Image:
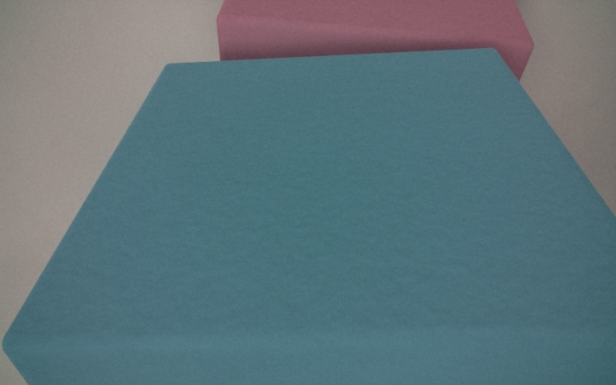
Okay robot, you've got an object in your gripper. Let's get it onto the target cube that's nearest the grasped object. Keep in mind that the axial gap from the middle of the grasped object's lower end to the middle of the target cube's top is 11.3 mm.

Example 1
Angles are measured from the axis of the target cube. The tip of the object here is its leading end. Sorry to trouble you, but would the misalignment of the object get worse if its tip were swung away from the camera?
Yes
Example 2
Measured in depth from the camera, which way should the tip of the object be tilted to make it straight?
Toward the camera
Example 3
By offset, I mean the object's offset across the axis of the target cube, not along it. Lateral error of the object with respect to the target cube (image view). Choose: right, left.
Left
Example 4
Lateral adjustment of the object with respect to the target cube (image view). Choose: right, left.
Right
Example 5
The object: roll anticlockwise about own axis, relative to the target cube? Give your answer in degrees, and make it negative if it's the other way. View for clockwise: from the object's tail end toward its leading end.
6
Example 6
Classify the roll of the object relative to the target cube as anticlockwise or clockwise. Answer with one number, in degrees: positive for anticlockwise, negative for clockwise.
6
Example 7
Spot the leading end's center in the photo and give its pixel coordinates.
(332, 185)
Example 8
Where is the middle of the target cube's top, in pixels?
(356, 150)
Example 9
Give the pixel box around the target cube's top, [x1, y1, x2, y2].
[212, 15, 539, 242]
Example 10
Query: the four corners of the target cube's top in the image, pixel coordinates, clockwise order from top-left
(212, 15), (539, 42), (453, 242), (233, 222)
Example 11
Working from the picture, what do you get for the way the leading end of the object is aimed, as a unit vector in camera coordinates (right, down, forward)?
[0.02, -0.62, 0.79]
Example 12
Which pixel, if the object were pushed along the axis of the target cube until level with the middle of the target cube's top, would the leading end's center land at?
(334, 150)
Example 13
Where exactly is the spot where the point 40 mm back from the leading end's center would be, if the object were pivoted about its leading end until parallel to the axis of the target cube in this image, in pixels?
(321, 362)
